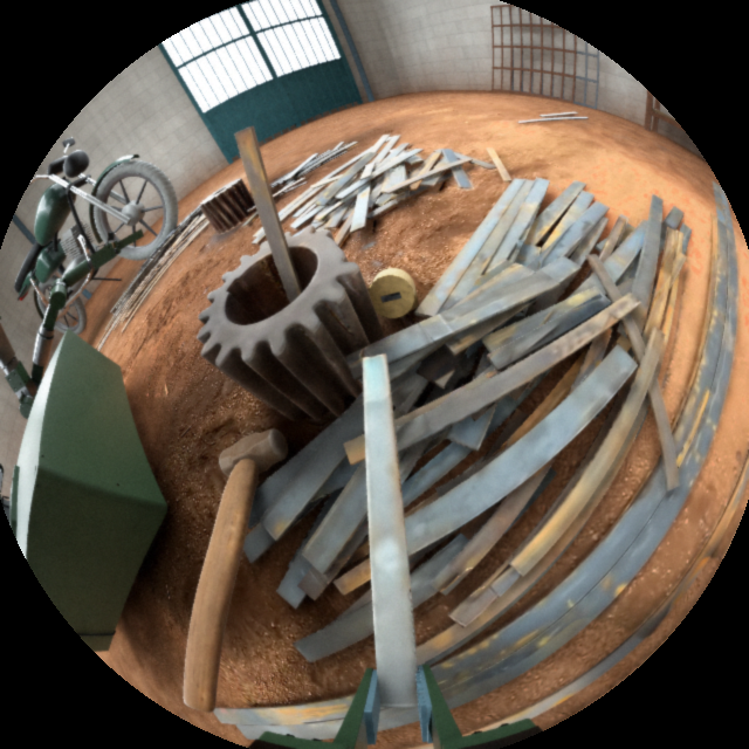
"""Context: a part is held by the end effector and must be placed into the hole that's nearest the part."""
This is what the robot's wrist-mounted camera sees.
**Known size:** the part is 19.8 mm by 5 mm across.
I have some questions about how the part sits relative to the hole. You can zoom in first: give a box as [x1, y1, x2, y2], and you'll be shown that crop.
[290, 260, 460, 430]
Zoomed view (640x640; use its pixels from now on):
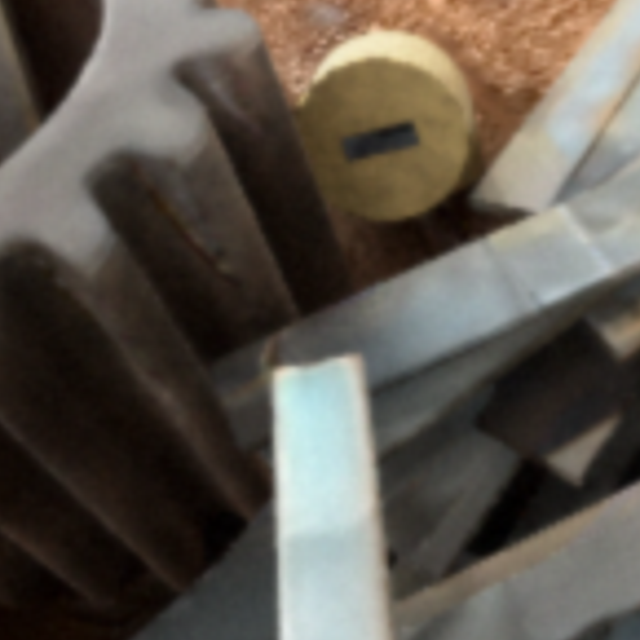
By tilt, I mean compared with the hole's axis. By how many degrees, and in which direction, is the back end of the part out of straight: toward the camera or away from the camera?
8°, away from the camera
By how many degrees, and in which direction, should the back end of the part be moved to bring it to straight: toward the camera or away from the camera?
8°, toward the camera
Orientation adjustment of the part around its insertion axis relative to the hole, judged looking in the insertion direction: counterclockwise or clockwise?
counterclockwise
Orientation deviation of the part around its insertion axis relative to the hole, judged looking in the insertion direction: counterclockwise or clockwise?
clockwise
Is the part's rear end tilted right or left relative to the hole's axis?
Right
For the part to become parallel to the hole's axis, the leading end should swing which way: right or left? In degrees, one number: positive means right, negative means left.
+14
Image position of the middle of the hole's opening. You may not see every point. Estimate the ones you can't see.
(380, 141)
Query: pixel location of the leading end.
(318, 370)
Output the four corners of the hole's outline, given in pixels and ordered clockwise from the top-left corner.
(342, 138), (410, 121), (417, 144), (350, 161)
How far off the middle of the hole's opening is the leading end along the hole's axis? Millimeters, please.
Hard to tell at this size: probably 115 to 150 mm. A closer look would help.
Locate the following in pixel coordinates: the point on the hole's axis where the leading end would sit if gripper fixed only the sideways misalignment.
(319, 348)
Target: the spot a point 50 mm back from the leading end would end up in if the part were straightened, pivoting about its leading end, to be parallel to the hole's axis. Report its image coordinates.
(275, 522)
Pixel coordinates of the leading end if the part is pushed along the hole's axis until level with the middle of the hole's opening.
(378, 158)
